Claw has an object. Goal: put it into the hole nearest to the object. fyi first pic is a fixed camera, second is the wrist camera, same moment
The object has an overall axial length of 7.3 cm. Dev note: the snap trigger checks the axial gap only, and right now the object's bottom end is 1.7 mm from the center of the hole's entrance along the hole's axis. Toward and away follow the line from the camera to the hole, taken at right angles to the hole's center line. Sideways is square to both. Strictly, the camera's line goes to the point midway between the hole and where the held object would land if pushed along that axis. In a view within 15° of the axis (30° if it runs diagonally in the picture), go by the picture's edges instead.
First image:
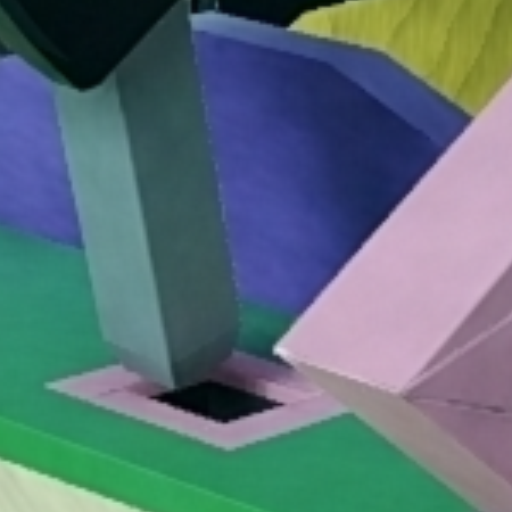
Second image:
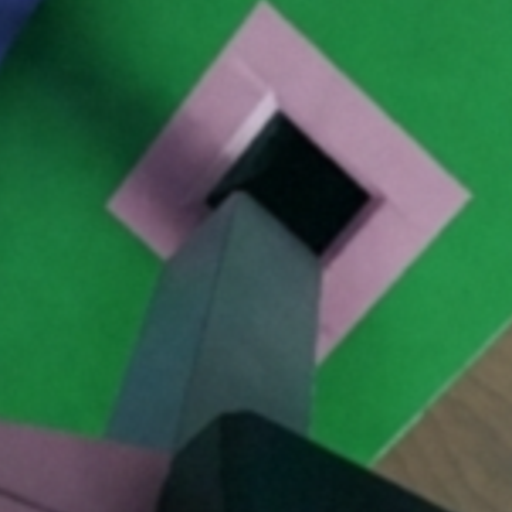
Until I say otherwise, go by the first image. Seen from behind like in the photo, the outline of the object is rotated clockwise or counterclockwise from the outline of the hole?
clockwise
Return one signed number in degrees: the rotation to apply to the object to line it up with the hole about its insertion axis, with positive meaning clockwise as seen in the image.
-5
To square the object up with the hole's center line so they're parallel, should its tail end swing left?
No
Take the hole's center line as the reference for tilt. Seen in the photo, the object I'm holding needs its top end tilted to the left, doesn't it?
No
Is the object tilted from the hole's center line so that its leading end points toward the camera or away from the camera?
Away
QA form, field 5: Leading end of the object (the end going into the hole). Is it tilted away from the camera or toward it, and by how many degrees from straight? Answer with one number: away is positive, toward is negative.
14°
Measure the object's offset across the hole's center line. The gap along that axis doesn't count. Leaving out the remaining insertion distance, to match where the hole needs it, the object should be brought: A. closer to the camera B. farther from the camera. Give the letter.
A
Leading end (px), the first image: (179, 364)
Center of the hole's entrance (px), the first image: (216, 392)
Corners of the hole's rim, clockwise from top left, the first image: (126, 388), (210, 364), (306, 395), (223, 421)
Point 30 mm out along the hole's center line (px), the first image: (236, 91)
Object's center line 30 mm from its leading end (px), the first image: (127, 90)
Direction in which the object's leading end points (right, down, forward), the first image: [0.13, 0.85, 0.51]
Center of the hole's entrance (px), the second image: (282, 201)
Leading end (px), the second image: (247, 246)
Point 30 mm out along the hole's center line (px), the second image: (141, 283)
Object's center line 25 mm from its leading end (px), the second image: (215, 397)
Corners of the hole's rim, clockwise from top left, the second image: (272, 98), (379, 198), (292, 298), (188, 203)
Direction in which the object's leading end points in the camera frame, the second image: [-0.04, -0.52, 0.85]
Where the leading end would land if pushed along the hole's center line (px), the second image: (253, 242)
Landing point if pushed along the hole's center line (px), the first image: (178, 381)
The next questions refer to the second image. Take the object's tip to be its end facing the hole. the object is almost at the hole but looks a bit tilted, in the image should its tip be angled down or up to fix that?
its tip should be angled down.
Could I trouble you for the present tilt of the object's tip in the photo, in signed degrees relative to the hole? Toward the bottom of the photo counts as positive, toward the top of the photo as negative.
-17°
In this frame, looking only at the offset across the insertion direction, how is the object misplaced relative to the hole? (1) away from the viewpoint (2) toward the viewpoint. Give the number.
1
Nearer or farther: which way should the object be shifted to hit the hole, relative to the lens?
Nearer
